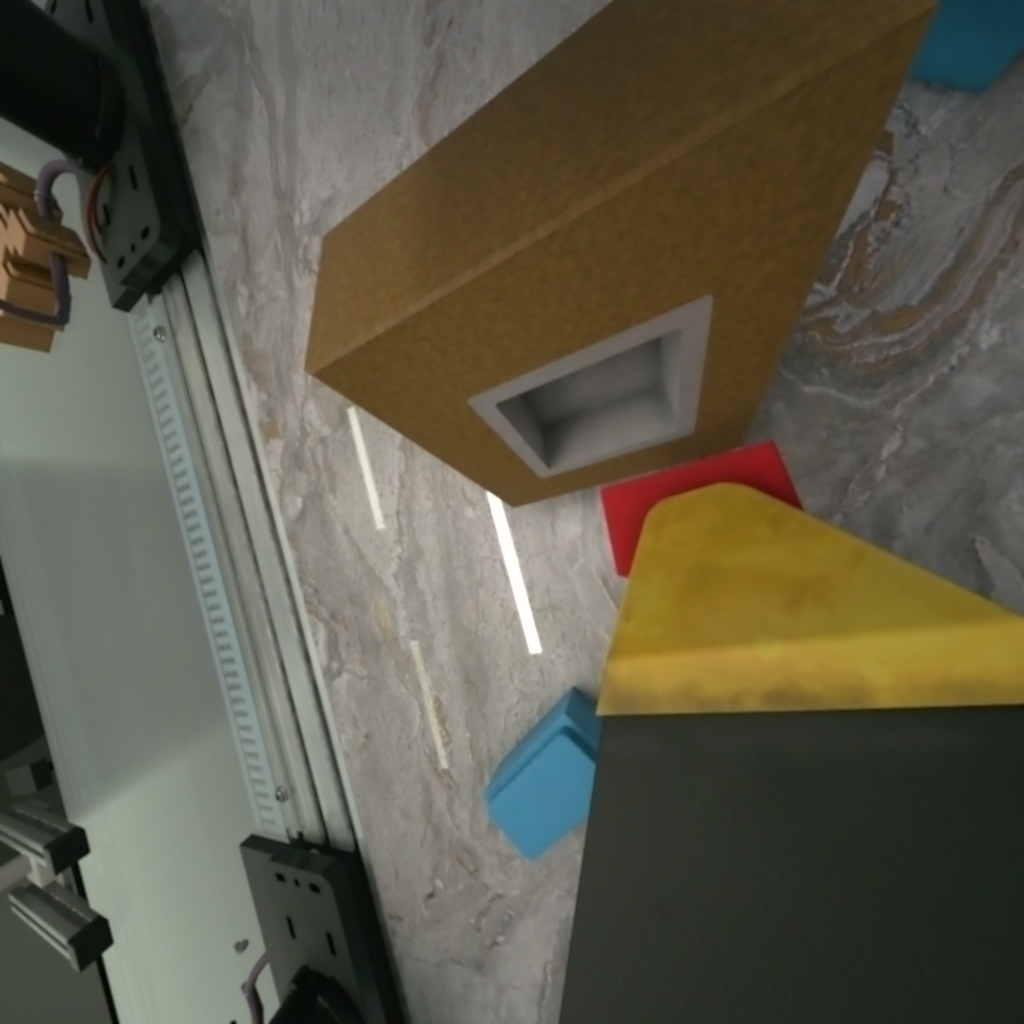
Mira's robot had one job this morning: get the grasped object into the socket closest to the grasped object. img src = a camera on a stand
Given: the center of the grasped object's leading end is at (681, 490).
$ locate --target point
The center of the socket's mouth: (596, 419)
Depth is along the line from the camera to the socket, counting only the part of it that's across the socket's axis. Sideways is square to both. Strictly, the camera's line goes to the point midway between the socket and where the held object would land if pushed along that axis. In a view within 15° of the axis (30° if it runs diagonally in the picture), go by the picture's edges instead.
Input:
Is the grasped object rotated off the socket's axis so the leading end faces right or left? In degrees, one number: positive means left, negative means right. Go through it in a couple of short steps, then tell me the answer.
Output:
Leading end at (681, 490)
10 mm back along its center line: (693, 530)
If it were straight, that would be at (694, 530)
The difference has a component of 0.7 px left
At about 4.96 px/mm, that's 0.7 / 4.96 = 0.1 mm
Its tail end leans asin(0.1 / 10) = 1° that way, so its leading end points right
=> -1

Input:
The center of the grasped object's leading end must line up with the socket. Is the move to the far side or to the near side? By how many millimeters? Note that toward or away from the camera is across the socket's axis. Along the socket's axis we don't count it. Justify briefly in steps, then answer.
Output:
Leading end at (681, 490), socket at (596, 419)
Gap along the axis ≈ 17.2 mm
Pushed straight in, it lands at (662, 429)
Its miss has a component of 31.4 px to the far side
Scale that way ≈ 2.08 px/mm
Offset = 31.4 / 2.08 = 15.1 mm
=> 15.1 mm to the near side

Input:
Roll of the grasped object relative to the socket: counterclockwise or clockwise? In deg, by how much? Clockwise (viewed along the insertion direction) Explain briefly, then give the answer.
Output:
Across its leading end, its midline runs from (615, 507) to (762, 470)
Matched to the socket, that would run from (614, 505) to (760, 472)
So it's rolled about 5° counterclockwise
=> 5 degrees counterclockwise

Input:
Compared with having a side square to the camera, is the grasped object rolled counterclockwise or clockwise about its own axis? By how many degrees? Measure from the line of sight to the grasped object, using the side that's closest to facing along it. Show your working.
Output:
Across its leading end, its midline runs from (615, 507) to (762, 470)
Square to the camera, that would run from (615, 507) to (762, 469)
So it's rolled about 1° clockwise
=> 1 degree clockwise

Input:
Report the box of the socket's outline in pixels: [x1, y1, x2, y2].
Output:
[493, 326, 682, 469]

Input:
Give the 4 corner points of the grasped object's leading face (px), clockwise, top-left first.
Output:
(598, 488), (775, 438), (753, 492), (627, 521)

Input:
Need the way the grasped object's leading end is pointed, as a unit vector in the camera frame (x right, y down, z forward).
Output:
[-0.09, -0.94, 0.34]

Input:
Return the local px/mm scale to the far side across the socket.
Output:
2.4

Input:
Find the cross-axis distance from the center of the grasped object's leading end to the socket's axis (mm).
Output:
20.4
